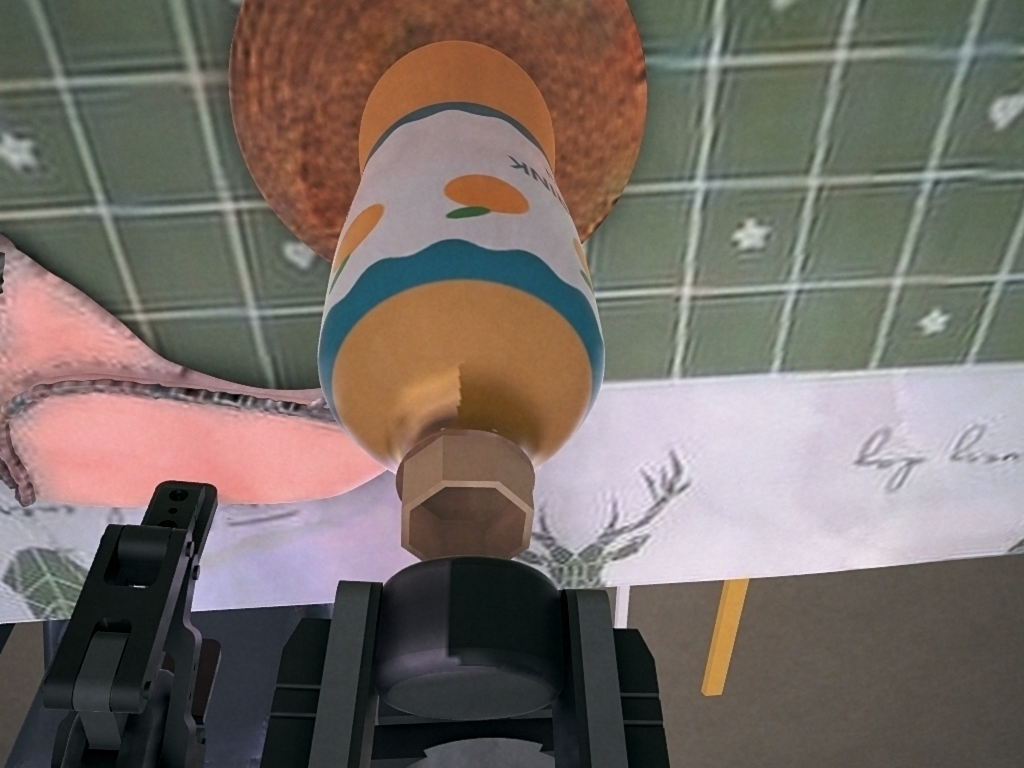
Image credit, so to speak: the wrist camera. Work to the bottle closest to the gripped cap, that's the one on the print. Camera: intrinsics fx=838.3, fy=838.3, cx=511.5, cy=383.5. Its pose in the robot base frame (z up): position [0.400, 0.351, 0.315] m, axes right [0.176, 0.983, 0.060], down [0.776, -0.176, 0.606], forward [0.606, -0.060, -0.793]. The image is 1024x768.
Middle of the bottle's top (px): (466, 529)
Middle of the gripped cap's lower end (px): (470, 589)
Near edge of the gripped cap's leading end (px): (468, 549)
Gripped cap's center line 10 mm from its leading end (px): (469, 648)
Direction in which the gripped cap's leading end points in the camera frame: [-0.01, -0.80, 0.61]
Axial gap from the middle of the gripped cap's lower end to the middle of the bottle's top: 11 mm
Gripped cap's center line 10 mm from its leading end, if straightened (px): (471, 640)
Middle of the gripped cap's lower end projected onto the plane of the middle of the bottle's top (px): (469, 539)
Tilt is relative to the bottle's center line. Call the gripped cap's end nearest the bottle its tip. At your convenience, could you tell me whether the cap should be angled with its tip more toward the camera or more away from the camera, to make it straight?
Away
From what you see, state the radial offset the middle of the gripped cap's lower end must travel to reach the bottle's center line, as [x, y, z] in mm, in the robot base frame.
[-2.8, 0.0, 0.0]
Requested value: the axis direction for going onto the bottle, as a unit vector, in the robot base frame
[0.00, 0.00, -1.00]
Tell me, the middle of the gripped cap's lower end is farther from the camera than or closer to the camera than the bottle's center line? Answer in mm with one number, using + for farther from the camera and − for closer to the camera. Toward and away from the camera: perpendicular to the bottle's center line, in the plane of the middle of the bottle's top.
3
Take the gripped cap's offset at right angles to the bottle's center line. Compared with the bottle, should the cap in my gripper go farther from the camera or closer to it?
It should go closer to the camera.
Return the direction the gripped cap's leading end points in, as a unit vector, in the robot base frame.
[-0.25, 0.09, -0.96]
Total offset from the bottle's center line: 3 mm
